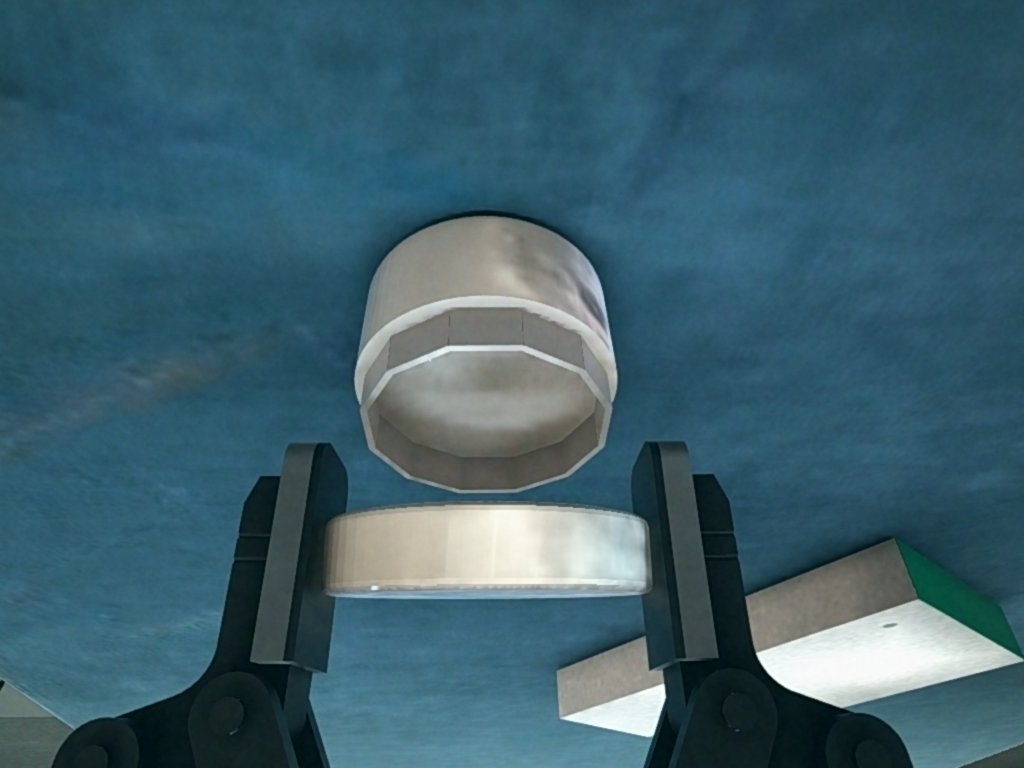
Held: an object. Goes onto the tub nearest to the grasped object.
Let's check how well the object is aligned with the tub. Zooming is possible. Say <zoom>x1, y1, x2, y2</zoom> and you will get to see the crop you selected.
<zoom>230, 248, 750, 768</zoom>
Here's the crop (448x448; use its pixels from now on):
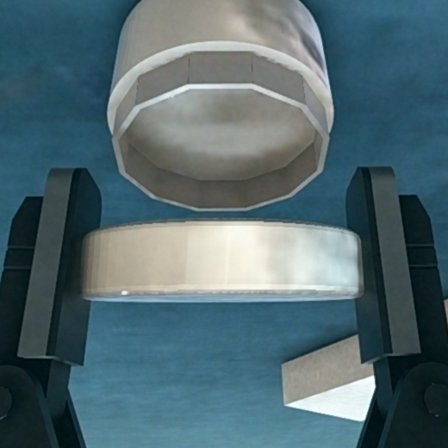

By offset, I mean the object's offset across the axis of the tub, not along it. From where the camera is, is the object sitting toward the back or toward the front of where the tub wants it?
front

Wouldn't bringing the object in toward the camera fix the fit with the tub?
No
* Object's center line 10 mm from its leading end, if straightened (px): (222, 281)
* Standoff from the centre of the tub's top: 22.5 mm

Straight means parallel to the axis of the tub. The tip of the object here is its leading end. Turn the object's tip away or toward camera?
away
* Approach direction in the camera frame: [-0.03, -0.77, 0.64]
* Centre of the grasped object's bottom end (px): (222, 238)
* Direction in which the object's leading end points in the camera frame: [-0.01, -0.95, 0.32]
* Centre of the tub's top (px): (221, 156)
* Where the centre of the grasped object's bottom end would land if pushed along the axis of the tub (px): (222, 154)
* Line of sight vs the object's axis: 83°
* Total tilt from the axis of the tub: 21°
